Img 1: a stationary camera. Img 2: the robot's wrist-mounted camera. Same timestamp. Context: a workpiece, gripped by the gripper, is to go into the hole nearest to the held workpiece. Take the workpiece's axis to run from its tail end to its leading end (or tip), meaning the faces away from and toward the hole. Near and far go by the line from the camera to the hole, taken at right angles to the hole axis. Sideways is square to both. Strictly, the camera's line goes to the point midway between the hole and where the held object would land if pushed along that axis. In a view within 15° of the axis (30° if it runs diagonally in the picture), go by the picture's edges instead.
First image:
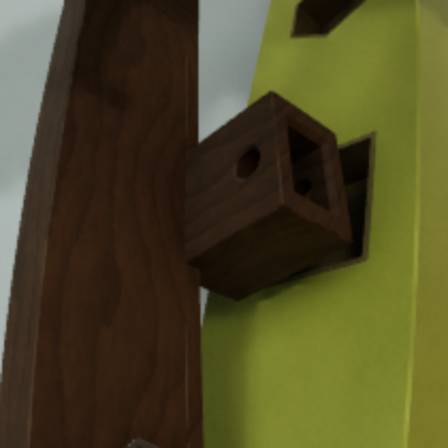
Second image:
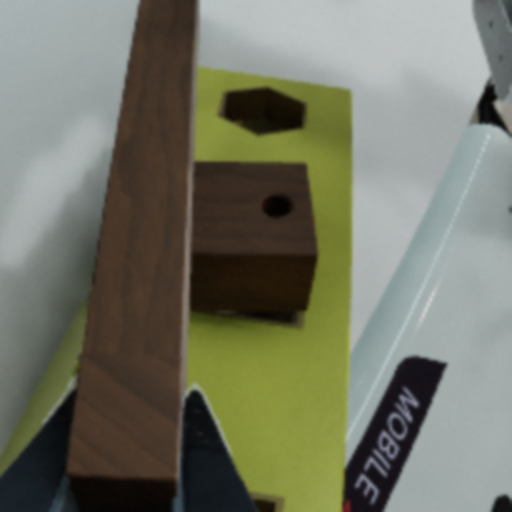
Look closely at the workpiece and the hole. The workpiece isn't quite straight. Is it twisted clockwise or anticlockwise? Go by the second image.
anticlockwise
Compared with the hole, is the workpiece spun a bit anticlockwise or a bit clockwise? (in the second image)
anticlockwise
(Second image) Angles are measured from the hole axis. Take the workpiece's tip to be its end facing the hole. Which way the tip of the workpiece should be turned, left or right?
It should be turned to the left.
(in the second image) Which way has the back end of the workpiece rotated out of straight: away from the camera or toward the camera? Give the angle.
Toward the camera, 7°
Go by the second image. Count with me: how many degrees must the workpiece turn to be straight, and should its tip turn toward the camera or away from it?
7 degrees, toward the camera.
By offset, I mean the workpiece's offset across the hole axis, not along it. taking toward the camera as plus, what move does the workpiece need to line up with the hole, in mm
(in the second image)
-4.6 mm
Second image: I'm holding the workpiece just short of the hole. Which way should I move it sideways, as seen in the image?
Left.
